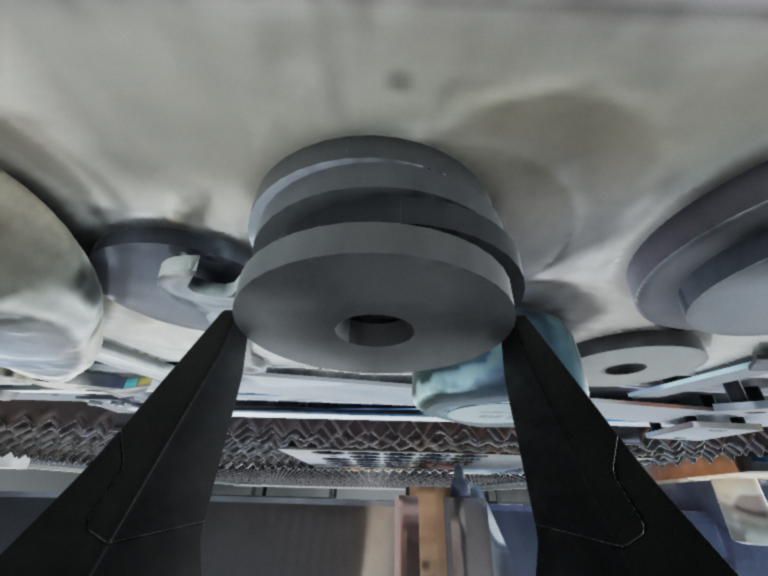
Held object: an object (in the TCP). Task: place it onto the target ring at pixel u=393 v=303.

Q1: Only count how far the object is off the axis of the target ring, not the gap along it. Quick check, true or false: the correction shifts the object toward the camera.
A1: False
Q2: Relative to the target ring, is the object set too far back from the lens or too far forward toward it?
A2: Too far forward toward the lens, 3 mm.
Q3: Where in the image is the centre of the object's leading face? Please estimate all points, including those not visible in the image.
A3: (375, 307)
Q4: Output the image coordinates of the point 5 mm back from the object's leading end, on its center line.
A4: (375, 323)
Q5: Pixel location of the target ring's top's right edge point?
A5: (518, 306)
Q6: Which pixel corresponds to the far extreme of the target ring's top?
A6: (390, 348)
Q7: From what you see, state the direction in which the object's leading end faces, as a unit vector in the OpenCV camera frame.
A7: [0.01, -0.86, 0.51]
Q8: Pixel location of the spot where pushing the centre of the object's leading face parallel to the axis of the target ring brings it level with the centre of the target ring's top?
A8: (375, 297)
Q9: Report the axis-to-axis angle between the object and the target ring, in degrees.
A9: 1°
